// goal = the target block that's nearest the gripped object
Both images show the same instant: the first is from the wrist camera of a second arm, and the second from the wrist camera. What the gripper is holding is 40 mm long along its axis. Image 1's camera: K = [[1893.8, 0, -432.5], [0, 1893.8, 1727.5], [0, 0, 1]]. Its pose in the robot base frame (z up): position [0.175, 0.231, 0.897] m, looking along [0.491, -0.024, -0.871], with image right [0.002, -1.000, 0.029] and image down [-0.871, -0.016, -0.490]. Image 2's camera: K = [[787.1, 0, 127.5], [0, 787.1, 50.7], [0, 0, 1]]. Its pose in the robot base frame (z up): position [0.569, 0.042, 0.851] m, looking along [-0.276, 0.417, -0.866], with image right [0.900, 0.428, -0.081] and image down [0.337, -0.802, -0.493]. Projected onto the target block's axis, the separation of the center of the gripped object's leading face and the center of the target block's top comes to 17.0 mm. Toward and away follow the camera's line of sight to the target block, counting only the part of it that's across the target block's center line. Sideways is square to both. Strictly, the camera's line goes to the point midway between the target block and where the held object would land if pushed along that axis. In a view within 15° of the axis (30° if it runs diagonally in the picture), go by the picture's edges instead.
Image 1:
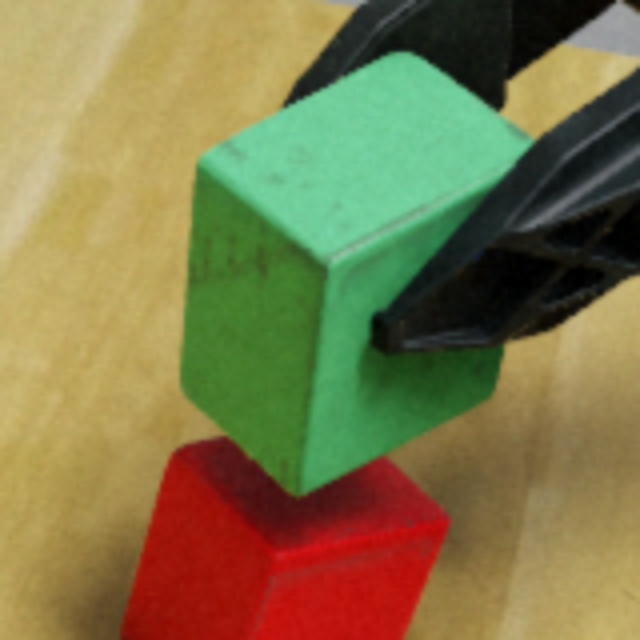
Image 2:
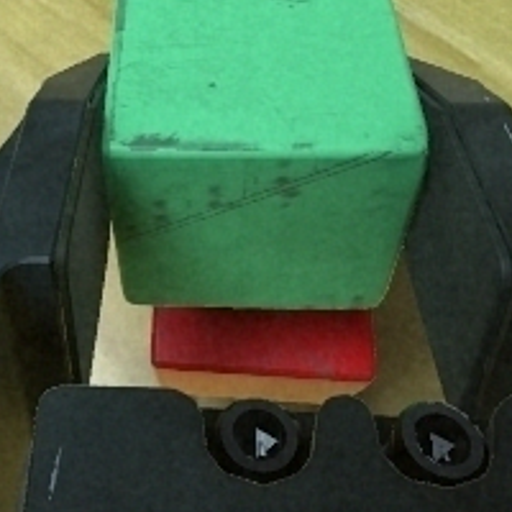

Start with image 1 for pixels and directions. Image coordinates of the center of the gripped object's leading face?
[332, 396]

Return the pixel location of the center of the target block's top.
[311, 479]

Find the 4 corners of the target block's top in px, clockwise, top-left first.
[168, 442], [342, 409], [458, 516], [278, 554]

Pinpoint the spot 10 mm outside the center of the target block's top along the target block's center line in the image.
[331, 422]

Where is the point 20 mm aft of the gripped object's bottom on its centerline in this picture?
[348, 280]

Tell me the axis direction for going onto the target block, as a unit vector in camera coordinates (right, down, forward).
[-0.03, 0.49, 0.87]

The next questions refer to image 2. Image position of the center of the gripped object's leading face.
[244, 203]

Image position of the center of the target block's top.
[261, 260]

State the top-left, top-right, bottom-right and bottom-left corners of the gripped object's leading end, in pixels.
[134, 115], [346, 114], [383, 314], [122, 309]

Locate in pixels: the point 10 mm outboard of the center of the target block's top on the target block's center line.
[264, 245]

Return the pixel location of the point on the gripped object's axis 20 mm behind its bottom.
[249, 129]

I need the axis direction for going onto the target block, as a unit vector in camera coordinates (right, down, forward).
[0.08, 0.49, 0.87]

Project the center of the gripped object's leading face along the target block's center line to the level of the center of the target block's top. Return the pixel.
[240, 231]

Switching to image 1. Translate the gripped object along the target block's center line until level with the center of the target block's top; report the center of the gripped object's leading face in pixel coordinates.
[298, 494]

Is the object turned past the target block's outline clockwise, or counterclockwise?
counterclockwise

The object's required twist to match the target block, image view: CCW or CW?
CW

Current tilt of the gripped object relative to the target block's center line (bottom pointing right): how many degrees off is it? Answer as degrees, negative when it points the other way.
11

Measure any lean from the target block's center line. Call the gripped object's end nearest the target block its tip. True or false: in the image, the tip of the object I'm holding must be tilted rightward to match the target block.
False

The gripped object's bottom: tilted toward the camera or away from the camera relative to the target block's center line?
Away

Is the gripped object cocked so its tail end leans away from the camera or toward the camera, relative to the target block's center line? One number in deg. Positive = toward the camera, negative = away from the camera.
11

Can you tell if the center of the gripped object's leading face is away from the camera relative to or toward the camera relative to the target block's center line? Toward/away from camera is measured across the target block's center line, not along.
Toward

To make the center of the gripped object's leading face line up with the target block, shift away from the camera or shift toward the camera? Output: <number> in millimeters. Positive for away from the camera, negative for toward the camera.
6.4
